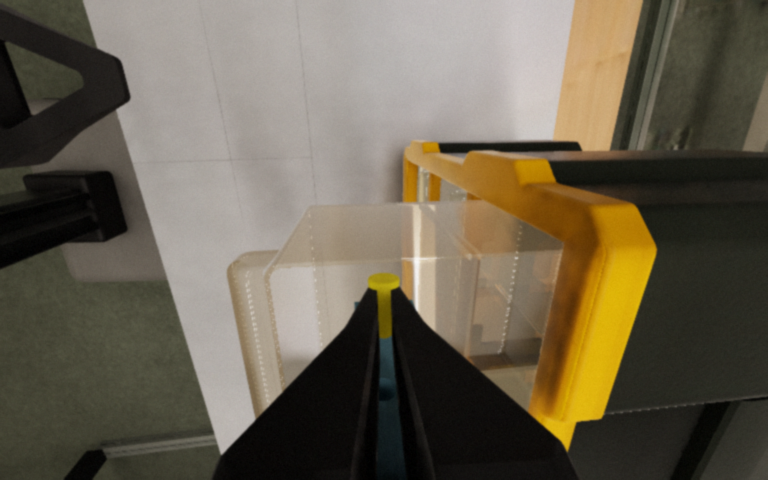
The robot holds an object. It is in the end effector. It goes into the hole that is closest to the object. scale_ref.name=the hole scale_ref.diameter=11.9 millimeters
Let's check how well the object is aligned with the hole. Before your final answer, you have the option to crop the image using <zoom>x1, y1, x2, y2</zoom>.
<zoom>310, 220, 500, 410</zoom>
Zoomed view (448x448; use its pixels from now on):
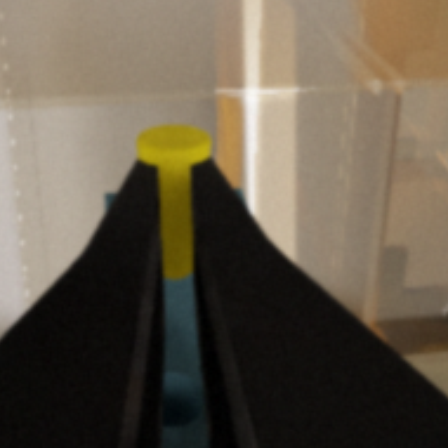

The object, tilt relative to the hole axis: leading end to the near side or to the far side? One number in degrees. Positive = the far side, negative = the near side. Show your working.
If it were straight, the object would be seen about 52° from end-on
It's seen about 58° from end-on
Its tail end leans 58 - 52 = 6° to the far side, so its leading end points to the near side
=> -6

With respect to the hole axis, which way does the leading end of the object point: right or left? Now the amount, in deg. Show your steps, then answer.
Leading end at (173, 275)
20 mm back along its center line: (173, 160)
If it were straight, that would be at (176, 167)
The difference has a component of 2.8 px left
At about 6.45 px/mm, that's 2.8 / 6.45 = 0.4 mm
Its tail end leans asin(0.4 / 20) = 1° that way, so its leading end points right
=> 1° right
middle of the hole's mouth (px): (170, 398)
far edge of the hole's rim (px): (171, 372)
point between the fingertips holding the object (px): (174, 181)
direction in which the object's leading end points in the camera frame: [0.00, 0.97, 0.24]
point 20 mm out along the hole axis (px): (173, 305)

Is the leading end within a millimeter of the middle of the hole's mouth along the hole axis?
no
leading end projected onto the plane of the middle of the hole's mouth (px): (170, 396)
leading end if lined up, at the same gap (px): (173, 277)
